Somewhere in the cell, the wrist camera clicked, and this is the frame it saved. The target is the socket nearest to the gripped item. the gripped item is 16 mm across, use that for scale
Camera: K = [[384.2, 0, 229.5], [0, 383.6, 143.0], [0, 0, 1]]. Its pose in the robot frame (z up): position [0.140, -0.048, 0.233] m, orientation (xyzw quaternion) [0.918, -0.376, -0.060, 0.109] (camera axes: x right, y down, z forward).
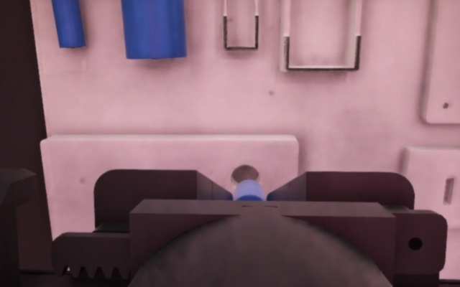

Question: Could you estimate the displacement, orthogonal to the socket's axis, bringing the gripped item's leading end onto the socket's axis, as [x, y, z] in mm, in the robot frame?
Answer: [-0.2, 2.3, 0.0]
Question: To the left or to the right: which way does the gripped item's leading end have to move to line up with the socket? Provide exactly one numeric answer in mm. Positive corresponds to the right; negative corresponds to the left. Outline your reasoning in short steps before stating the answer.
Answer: Leading end at [249, 194], socket at [245, 179]
Gap along the axis ≈ 19.9 mm
Pushed straight in, it lands at [248, 181]
Its miss has a component of 2.9 px to the right
Scale that way ≈ 1.71 px/mm
Offset = 2.9 / 1.71 = 1.7 mm
=> -1.7
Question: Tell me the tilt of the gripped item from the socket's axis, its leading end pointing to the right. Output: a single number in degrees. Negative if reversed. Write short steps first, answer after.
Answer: Leading end at [249, 194]
10 mm back along its center line: [249, 197]
If it were straight, that would be at [249, 201]
The difference has a component of 0.1 px to the left
At about 1.96 px/mm, that's 0.1 / 1.96 = 0.1 mm
Its back end leans asin(0.1 / 10) = 1° that way, so its leading end points to the right
=> 1
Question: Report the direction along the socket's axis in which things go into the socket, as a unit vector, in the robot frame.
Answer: [0.00, 0.00, -1.00]
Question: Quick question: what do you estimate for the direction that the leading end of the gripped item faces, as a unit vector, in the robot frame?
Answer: [-0.14, -0.16, -0.98]
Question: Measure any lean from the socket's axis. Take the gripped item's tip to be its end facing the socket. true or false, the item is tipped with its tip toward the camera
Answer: false
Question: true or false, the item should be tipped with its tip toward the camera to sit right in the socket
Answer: true
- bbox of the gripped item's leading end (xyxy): [234, 179, 264, 208]
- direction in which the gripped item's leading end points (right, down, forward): [0.04, -0.03, 1.00]
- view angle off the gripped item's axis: 9 deg
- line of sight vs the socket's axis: 20 deg
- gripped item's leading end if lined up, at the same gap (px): [245, 191]
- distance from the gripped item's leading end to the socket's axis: 2.3 mm
